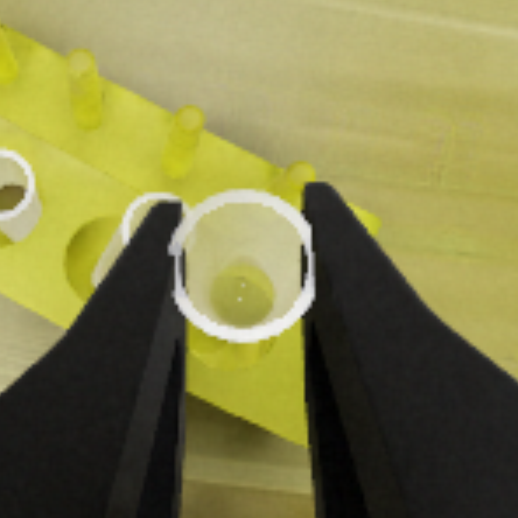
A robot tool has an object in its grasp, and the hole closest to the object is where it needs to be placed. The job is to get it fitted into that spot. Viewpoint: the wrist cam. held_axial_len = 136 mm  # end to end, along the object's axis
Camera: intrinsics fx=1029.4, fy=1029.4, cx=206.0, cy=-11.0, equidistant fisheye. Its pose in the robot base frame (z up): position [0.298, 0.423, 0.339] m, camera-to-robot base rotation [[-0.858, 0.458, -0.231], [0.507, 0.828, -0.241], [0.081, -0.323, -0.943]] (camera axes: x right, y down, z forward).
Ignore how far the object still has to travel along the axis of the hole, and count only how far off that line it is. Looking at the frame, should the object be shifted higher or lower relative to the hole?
Lower

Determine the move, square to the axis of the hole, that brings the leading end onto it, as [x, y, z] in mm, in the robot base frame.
[4.1, 4.8, 0.0]

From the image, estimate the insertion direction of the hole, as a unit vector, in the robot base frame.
[0.00, 0.00, -1.00]

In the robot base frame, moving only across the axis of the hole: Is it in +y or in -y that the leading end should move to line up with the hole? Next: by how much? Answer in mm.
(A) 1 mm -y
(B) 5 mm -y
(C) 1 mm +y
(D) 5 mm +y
D

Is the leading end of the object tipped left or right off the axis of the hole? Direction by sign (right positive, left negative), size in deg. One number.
+6.5

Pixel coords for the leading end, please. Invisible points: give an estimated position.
[242, 296]

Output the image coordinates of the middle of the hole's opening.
[230, 323]

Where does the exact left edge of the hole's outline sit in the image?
[182, 323]

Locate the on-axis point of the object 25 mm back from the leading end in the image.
[242, 293]

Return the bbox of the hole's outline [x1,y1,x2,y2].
[182, 276, 278, 371]

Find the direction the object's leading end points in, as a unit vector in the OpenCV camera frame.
[0.03, 0.31, 0.95]

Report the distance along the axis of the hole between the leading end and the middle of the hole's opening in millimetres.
Hard to tell when looking along the axis: roughly 7 to 33 mm. A look from the side would help.

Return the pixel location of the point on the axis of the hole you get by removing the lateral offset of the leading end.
[237, 323]

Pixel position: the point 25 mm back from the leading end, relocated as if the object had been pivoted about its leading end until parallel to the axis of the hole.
[256, 292]
